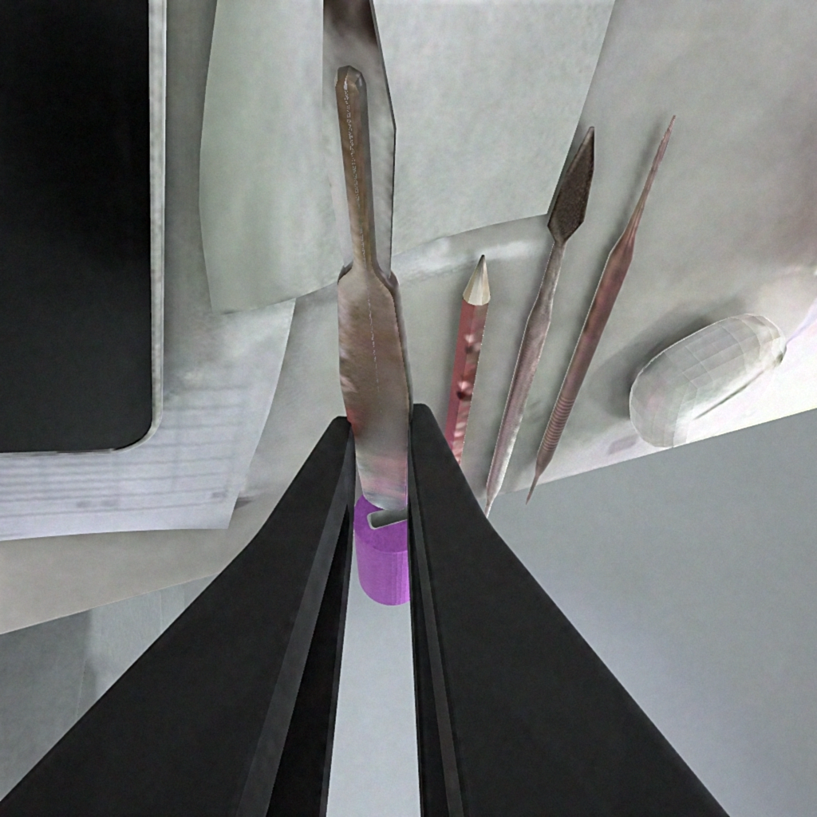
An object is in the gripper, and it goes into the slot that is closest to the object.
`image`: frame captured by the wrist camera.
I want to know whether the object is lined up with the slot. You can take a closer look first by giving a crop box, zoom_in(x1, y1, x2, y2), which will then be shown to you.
zoom_in(320, 360, 540, 580)
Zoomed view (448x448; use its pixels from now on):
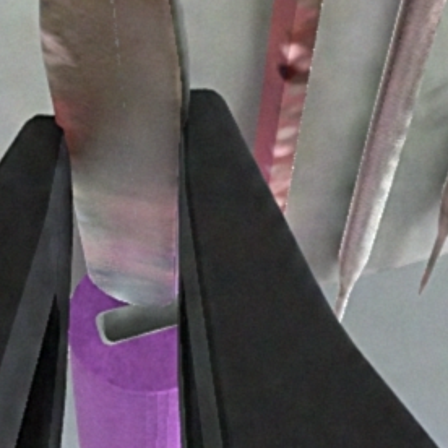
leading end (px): [134, 296]
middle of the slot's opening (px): [148, 316]
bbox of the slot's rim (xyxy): [98, 289, 199, 344]
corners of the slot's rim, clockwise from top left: [98, 314], [188, 289], [199, 318], [107, 344]
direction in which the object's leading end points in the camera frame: [-0.02, 0.38, 0.92]
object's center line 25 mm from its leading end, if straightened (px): [133, 191]
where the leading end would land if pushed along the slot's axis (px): [134, 340]
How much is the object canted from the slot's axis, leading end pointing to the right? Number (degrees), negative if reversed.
0.6
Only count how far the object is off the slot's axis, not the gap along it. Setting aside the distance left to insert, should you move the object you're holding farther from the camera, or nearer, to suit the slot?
Farther
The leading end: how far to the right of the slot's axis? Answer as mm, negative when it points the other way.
-2
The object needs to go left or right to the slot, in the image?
Right
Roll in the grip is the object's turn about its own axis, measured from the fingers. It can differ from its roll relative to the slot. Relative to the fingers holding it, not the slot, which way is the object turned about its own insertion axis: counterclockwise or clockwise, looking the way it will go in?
Clockwise
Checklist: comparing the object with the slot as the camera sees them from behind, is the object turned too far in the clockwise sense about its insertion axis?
Yes
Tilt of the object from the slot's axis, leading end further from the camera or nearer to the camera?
further
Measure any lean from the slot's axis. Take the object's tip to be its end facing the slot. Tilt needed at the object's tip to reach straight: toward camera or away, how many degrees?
Toward, 18.2°
